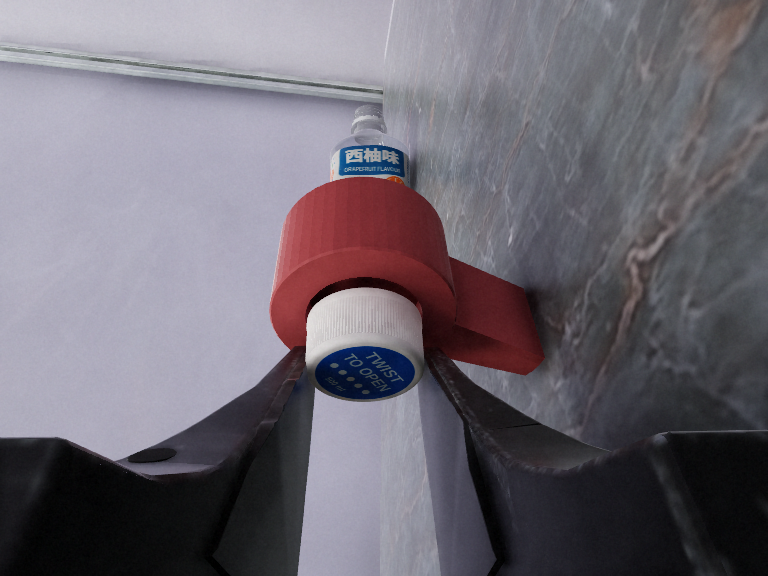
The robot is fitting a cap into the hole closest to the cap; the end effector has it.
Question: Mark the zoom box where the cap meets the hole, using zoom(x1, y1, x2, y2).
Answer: zoom(310, 210, 520, 420)
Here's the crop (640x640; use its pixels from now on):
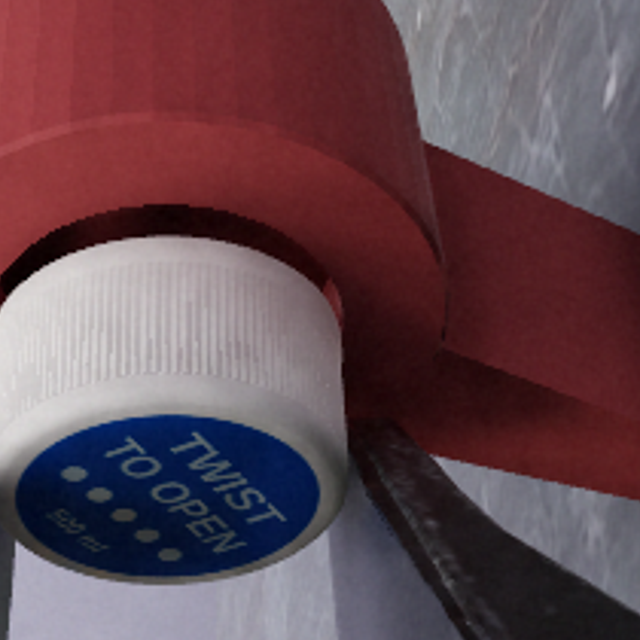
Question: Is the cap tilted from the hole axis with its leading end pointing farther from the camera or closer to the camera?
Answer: Closer
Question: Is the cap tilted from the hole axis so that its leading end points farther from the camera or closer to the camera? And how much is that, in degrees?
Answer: 3.8° closer
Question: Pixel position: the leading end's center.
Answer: (166, 349)
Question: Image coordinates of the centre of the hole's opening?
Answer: (165, 332)
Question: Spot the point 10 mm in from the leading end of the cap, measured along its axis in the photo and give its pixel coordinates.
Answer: (167, 444)
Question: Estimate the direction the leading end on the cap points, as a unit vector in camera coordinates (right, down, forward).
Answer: [-0.03, -0.76, 0.65]
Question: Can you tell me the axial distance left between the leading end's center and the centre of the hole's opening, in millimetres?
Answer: 2.0
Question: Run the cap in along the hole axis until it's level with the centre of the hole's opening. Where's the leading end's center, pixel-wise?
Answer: (166, 331)
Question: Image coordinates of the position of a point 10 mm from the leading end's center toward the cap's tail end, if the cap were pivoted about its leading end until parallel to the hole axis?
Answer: (167, 439)
